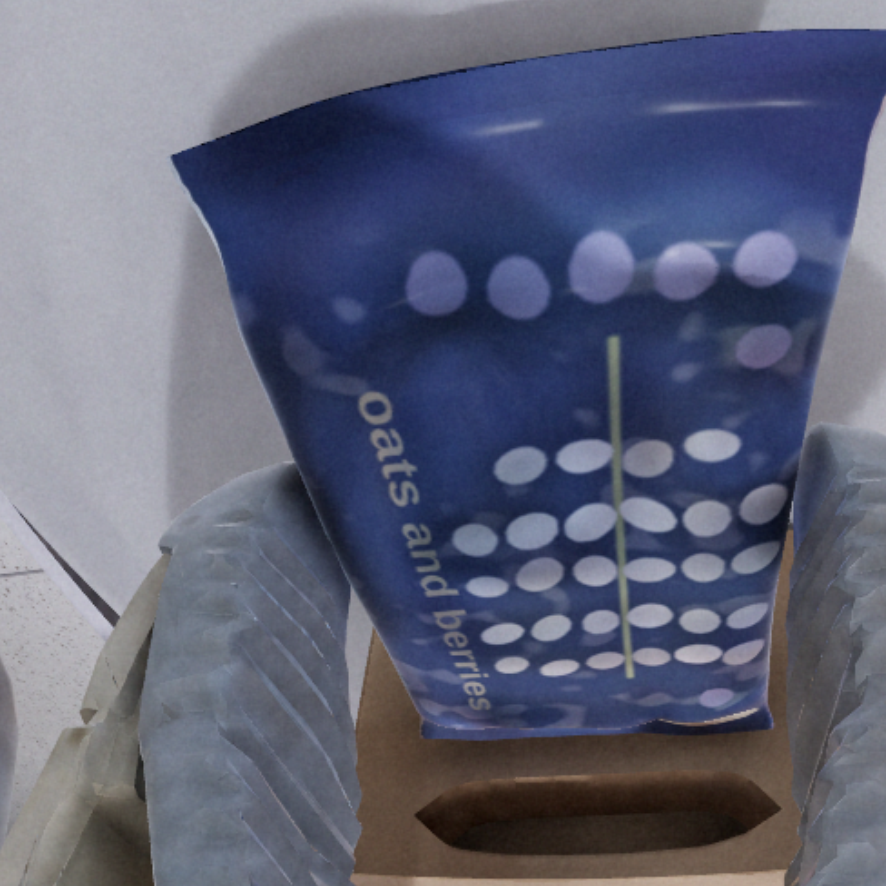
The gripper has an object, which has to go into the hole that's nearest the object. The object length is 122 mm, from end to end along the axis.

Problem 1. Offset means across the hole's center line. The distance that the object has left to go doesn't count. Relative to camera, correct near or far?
Near
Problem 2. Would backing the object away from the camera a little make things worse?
Yes
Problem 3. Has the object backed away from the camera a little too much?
Yes
